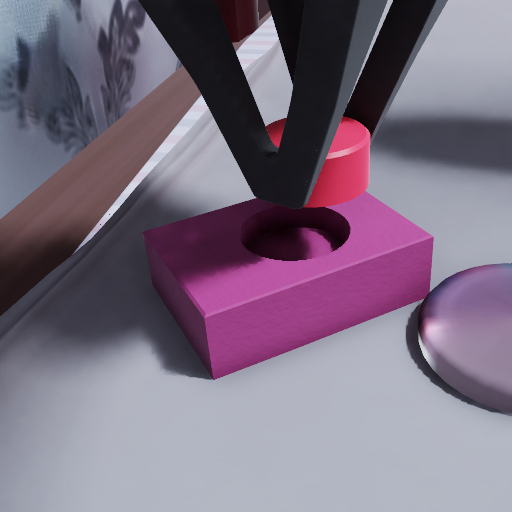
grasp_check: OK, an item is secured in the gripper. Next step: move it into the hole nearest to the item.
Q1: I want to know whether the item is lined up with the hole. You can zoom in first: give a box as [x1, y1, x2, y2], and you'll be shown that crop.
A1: [150, 90, 410, 350]
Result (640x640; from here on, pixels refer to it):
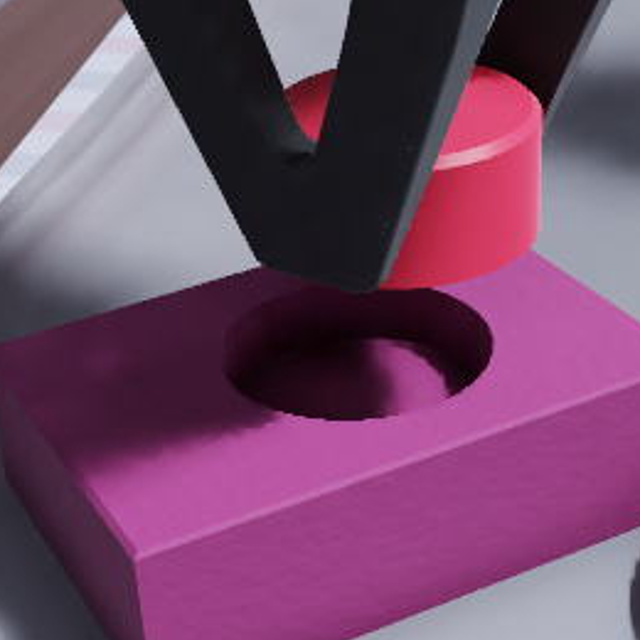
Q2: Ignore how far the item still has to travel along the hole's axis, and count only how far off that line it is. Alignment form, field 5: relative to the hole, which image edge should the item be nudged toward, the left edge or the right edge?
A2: Left edge
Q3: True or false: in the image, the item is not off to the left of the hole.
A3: True
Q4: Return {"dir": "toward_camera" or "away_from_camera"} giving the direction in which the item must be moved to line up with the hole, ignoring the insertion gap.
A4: {"dir": "away_from_camera"}
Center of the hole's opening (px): [355, 345]
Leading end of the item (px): [402, 225]
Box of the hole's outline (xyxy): [219, 280, 493, 420]
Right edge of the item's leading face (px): [539, 218]
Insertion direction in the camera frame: [0.08, 0.84, 0.54]
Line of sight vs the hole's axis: 60 deg
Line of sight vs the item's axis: 64 deg
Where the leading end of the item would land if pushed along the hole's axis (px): [406, 348]
